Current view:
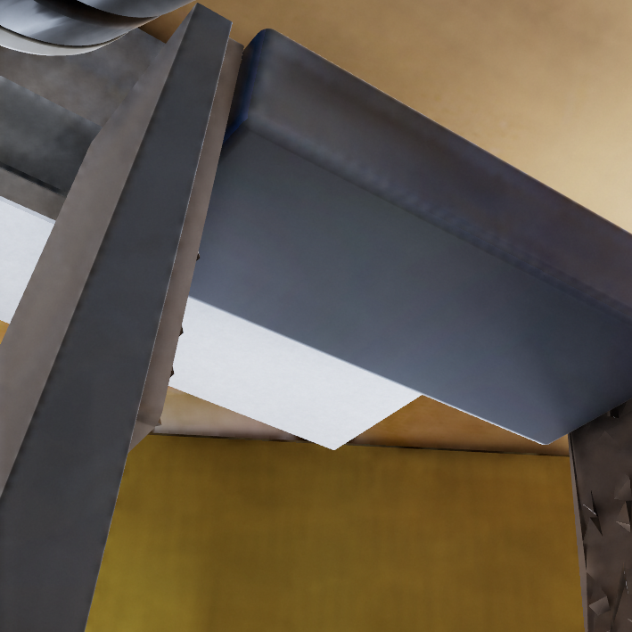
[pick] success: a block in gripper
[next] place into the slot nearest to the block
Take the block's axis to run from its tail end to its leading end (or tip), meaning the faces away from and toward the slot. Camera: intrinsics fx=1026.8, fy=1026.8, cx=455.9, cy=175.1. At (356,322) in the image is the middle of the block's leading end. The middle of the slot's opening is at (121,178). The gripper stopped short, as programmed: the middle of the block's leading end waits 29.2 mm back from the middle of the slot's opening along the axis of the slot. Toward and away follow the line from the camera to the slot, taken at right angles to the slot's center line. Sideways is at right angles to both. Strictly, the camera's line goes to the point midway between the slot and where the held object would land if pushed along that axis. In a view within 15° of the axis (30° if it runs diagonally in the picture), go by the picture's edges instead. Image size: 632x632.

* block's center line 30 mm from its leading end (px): (504,206)
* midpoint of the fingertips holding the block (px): (430,234)
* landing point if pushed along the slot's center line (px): (239,408)
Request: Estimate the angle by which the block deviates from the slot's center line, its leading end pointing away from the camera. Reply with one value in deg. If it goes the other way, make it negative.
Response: 1
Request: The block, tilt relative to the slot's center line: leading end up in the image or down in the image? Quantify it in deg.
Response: down, 1°
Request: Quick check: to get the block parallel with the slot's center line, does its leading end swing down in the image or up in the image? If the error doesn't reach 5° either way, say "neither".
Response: neither
